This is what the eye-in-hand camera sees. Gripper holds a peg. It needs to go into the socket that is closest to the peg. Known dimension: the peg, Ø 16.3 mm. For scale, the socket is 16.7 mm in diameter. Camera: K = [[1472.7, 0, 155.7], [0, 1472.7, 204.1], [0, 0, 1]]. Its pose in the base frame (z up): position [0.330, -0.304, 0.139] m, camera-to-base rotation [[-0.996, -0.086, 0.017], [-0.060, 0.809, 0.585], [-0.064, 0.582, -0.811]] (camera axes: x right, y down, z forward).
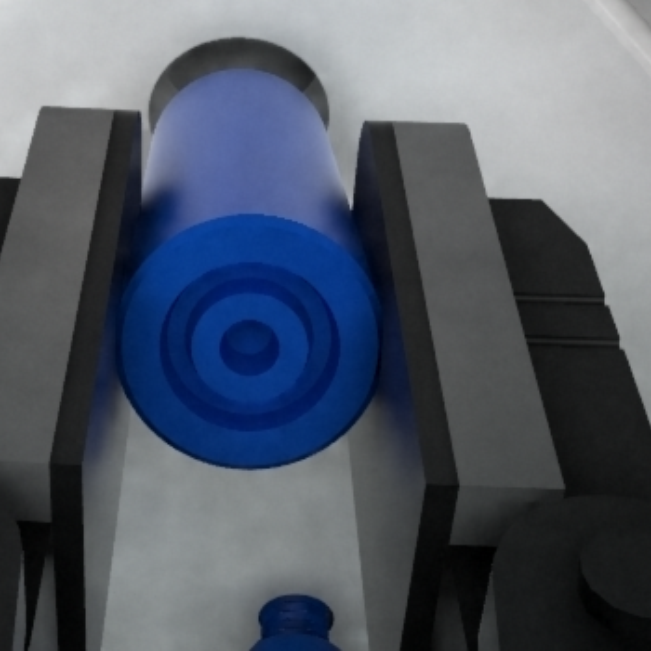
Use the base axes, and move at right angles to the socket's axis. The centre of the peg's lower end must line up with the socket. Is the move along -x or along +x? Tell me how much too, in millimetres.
0.3 mm +x
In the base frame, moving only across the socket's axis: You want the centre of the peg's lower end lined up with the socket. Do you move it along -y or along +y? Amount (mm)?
0.5 mm -y
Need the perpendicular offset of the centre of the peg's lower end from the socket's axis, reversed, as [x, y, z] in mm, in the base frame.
[0.3, -0.5, 0.0]
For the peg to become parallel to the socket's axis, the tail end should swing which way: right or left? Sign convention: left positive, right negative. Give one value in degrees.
1
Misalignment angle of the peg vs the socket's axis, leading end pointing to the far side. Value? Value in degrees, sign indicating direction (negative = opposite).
20
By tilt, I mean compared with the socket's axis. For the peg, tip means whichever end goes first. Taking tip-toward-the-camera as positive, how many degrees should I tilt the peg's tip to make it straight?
20 degrees
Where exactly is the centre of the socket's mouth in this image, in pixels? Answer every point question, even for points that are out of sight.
(238, 117)
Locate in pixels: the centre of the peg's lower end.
(239, 155)
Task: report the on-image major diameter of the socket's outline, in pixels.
179
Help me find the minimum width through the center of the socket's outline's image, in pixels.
151
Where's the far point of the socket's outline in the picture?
(236, 190)
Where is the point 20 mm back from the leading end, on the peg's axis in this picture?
(242, 215)
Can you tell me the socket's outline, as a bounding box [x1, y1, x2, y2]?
[149, 39, 328, 190]
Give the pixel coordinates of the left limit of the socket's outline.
(149, 114)
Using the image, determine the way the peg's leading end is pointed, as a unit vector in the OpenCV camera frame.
[0.04, -0.27, 0.96]
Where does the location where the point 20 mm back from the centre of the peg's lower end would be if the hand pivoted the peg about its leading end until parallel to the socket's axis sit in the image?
(235, 294)
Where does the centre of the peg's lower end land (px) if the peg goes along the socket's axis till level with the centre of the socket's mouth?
(240, 122)
